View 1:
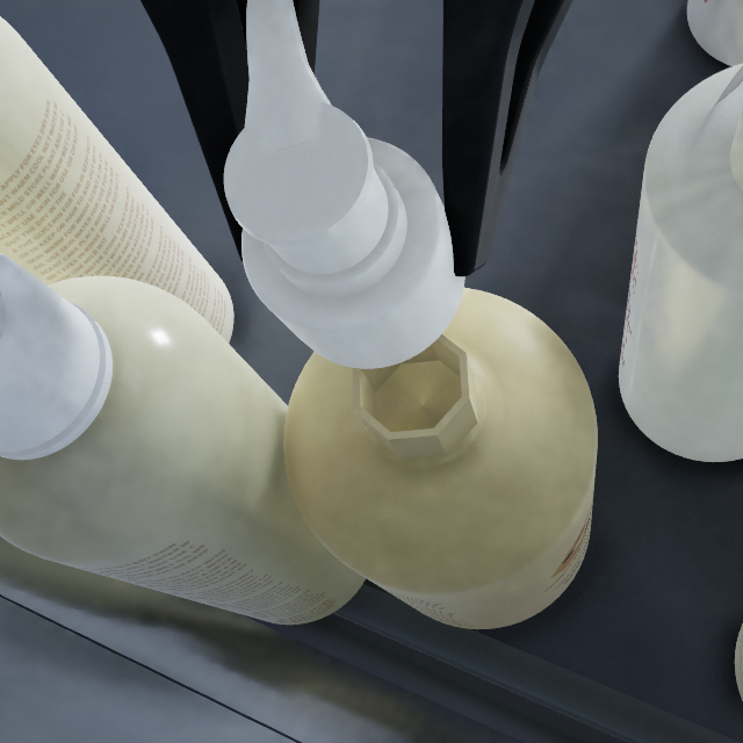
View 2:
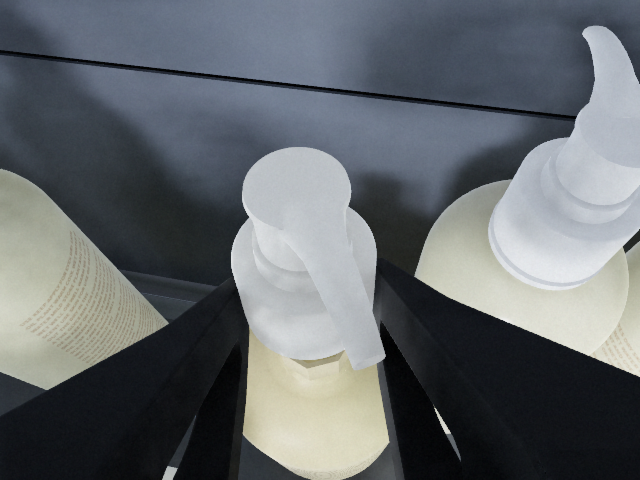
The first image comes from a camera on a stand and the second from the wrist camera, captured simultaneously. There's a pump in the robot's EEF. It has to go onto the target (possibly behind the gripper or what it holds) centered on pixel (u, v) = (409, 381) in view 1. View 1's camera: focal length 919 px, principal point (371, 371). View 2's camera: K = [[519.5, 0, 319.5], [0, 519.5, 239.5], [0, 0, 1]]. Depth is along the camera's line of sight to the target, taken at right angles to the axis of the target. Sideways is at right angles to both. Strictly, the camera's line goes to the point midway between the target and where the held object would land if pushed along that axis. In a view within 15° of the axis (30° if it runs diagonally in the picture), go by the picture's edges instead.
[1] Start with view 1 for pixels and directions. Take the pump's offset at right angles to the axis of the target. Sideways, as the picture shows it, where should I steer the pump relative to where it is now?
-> Further left
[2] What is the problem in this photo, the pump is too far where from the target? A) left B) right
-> B
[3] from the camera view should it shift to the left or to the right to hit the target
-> to the left
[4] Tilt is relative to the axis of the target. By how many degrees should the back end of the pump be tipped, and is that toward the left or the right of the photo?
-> 4°, toward the right.
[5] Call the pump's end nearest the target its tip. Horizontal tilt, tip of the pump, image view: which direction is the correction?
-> Left
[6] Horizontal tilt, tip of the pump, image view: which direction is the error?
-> Right
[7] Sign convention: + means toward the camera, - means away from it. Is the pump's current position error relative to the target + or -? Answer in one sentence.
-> The error is -.
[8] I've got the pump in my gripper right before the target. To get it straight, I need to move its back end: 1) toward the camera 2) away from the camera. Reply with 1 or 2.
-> 2
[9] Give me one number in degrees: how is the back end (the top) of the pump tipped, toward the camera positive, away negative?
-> +5°
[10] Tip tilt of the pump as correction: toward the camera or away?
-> As correction, the tip should be tilted 5° toward the camera.
